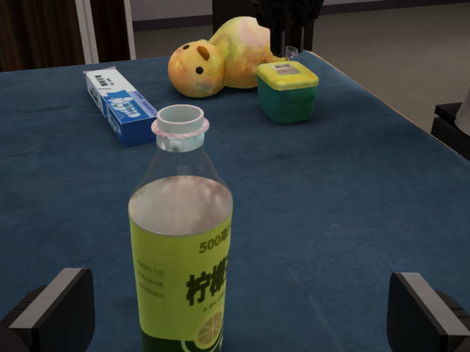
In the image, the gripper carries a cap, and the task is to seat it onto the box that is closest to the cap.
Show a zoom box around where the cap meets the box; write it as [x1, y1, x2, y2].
[240, 20, 340, 120]
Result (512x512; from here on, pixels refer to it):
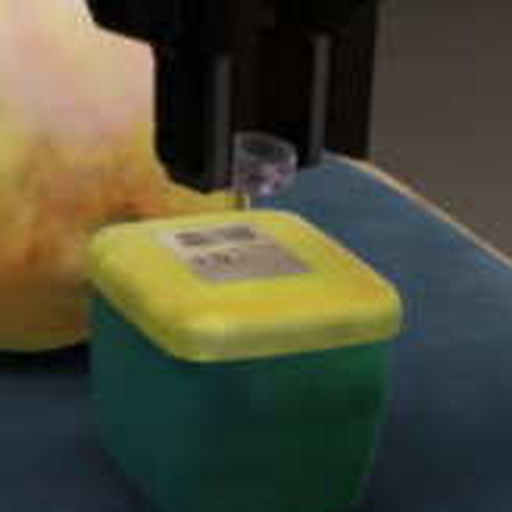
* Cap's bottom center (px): (243, 176)
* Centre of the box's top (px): (239, 254)
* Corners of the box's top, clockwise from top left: (99, 225), (281, 205), (387, 284), (192, 308)
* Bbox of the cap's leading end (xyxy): [193, 158, 293, 195]
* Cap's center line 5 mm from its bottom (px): (244, 159)
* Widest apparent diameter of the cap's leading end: 100 px
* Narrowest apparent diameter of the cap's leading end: 37 px
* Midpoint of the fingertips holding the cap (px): (243, 149)
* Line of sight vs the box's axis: 71°
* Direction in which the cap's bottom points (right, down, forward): [-0.02, 0.82, 0.58]
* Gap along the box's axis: 23 mm
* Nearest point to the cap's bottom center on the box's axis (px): (243, 174)
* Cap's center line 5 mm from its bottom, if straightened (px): (244, 159)
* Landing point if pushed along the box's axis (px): (239, 256)
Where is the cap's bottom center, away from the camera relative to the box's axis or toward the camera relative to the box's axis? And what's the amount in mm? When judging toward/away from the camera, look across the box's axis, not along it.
Hard to tell from this view: somewhere between 4 mm toward and 8 mm away. I'd look again from closer, or from another side.
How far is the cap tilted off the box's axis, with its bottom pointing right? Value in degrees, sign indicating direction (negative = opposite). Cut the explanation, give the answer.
-2
